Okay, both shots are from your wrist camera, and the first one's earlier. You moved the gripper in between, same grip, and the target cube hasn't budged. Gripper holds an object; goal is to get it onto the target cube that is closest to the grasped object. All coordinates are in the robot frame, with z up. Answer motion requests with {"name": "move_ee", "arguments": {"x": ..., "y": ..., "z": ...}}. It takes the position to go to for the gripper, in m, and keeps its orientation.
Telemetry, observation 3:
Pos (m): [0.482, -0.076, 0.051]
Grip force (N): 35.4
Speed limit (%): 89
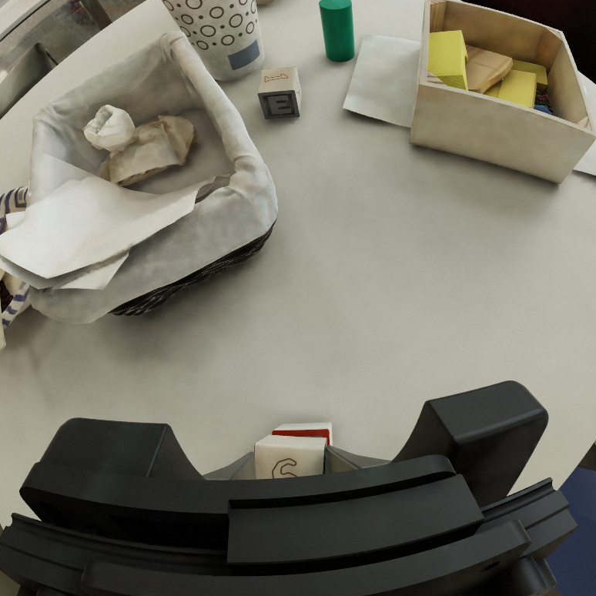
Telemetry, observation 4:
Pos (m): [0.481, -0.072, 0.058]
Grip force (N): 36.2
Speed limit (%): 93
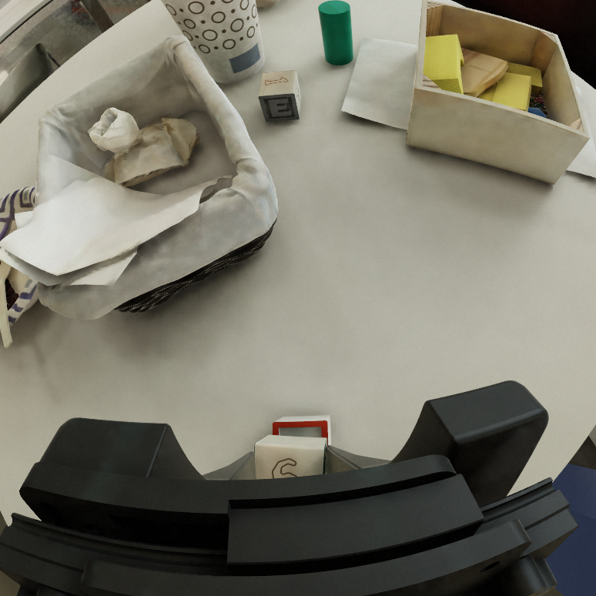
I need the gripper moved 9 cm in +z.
{"name": "move_ee", "arguments": {"x": 0.481, "y": -0.072, "z": 0.148}}
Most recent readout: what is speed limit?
93%
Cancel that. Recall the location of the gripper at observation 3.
[0.482, -0.076, 0.051]
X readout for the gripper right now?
0.481 m
